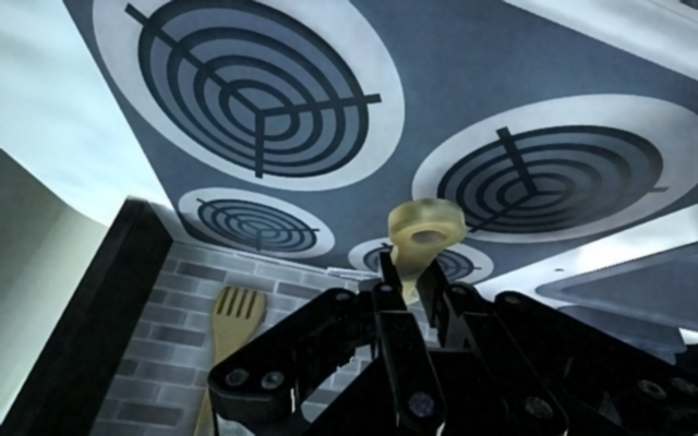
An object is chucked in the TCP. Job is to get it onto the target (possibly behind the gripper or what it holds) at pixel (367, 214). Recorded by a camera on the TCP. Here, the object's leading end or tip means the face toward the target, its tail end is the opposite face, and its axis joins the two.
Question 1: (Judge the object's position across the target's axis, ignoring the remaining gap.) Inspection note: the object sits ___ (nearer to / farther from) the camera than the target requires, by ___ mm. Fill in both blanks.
Farther from, 8 mm

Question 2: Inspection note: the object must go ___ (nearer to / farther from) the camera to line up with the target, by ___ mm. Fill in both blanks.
Nearer to, 8 mm

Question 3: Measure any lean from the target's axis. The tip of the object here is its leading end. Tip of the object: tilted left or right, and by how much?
Left by 7.1°

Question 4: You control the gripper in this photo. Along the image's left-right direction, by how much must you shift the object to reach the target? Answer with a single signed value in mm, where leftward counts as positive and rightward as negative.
+25 mm
